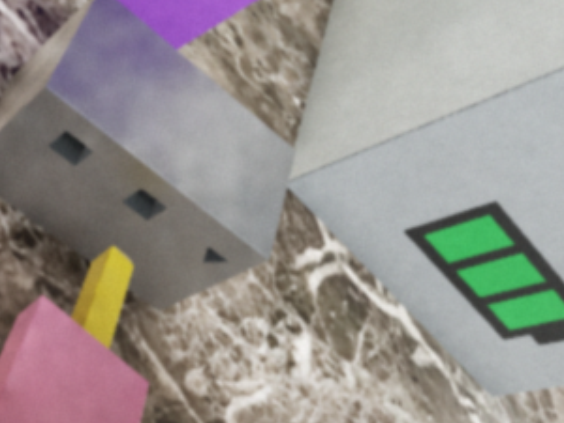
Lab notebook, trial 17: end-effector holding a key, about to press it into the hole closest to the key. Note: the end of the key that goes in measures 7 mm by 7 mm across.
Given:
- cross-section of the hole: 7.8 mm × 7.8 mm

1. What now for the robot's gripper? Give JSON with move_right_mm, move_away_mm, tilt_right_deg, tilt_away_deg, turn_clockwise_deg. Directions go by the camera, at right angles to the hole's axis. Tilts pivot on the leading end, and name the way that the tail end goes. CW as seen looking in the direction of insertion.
{"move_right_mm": 1.9, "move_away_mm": -5.3, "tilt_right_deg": -2, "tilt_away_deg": 19, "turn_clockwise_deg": -1}
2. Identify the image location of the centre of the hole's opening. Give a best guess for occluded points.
[144, 204]
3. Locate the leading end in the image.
[114, 256]
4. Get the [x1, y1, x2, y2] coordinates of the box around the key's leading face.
[97, 241, 132, 271]
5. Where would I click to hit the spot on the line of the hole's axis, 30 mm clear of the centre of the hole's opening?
[103, 310]
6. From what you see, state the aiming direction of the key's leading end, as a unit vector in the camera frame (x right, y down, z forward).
[0.19, -0.50, 0.85]
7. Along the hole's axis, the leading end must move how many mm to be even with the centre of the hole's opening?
12.9 mm
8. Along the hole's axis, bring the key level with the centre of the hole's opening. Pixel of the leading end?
[131, 214]
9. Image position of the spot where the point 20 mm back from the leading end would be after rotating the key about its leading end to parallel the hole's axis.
[85, 330]
